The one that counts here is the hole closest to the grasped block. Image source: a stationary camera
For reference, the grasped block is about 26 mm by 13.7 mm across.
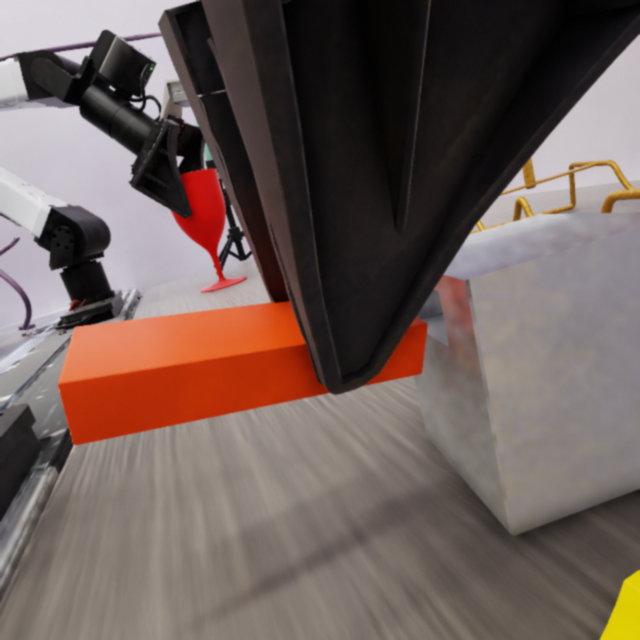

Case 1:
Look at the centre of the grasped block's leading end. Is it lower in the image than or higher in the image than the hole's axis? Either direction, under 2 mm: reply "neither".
Lower
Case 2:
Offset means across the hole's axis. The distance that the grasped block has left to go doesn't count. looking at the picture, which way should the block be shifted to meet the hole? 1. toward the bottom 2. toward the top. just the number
2
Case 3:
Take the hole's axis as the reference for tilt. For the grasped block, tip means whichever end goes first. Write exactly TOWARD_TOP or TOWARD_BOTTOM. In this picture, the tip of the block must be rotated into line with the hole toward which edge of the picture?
TOWARD_TOP
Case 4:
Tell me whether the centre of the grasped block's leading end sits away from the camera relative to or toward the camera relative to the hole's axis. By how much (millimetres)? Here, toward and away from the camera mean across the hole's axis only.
Toward, 4.5 mm
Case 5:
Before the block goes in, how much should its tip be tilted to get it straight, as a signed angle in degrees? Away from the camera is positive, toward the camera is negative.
-15°
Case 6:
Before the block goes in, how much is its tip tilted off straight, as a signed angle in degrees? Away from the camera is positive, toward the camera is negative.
+15°
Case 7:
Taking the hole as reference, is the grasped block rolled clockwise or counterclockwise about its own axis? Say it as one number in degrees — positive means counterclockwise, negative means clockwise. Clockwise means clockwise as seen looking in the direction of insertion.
-12
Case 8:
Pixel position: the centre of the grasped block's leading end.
[397, 328]
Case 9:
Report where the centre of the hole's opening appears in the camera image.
[422, 309]
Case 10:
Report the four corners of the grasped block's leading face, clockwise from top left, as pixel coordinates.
[376, 288], [429, 323], [422, 374], [373, 332]
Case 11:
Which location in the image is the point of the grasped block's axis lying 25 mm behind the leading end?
[308, 343]
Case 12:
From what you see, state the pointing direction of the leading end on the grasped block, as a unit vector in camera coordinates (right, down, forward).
[0.93, -0.13, 0.34]
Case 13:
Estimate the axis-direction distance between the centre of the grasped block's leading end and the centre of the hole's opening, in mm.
9.6 mm
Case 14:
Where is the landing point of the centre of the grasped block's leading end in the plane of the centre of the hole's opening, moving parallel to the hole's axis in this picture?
[431, 318]
